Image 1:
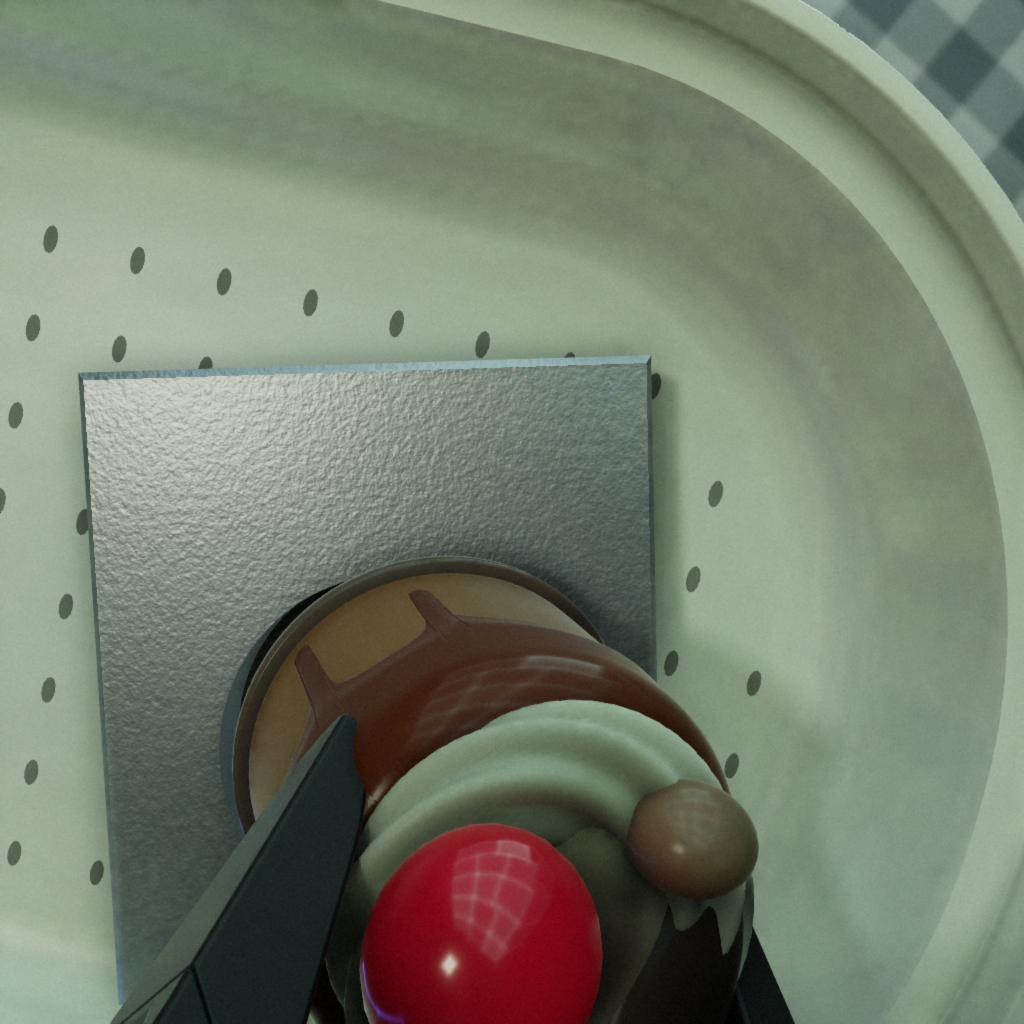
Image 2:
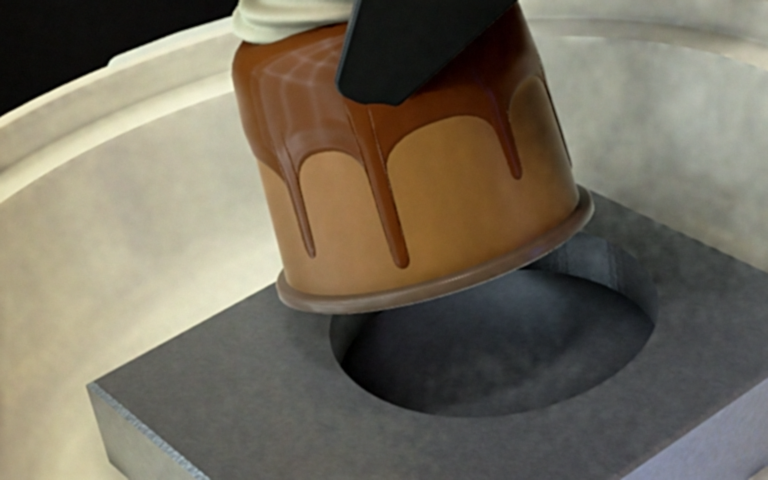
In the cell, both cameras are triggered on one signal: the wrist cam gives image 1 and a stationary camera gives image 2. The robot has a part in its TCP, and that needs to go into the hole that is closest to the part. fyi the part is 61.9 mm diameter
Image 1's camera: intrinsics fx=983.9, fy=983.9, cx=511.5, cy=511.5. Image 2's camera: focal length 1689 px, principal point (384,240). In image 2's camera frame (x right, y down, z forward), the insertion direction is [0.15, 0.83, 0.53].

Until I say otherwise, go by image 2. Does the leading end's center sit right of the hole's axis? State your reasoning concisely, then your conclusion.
Leading end at (435,252), hole at (492,312)
Gap along the axis ≈ 14.1 mm
Pushed straight in, it lands at (445,312)
Its miss has a component of 46.0 px left
Scale that way ≈ 5.15 px/mm
Offset = 46.0 / 5.15 = 8.9 mm
Answer: no
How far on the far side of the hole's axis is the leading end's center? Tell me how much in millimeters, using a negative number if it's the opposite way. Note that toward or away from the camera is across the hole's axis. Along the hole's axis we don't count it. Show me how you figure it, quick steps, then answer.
Image 2: leading end at (435,252), hole at (492,312)
Image 1: leading end at (437,747), hole at (404,756)
Let g be the gap along the axis, d the offset away from image 2's camera, and s the offset to the right in image 2
s ≈ -8.9 mm
In image 2 it looks 12.8 mm out along the axis: 0.82 g + 0.58 d + 0.01 s = 12.8
In image 1 it looks 4.4 mm across the axis (right is positive): 0.97 d - 0.24 s = 4.4
Solving: g = 14.1 mm, d = 2.3 mm
Answer: 2.3
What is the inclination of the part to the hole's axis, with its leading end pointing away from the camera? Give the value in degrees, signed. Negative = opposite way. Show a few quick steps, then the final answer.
If it were straight, the part would be seen about 57° from end-on
It's seen about 74° from end-on
Its tail end leans 74 - 57 = 17° farther from the camera, so its leading end points closer to the camera
Answer: -17
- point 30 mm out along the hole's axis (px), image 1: (379,825)
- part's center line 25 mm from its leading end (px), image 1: (481,813)
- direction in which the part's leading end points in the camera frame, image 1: [-0.31, -0.13, 0.94]
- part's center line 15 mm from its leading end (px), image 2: (413,178)
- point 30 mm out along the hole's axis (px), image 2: (473,180)
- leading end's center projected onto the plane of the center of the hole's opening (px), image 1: (444,721)
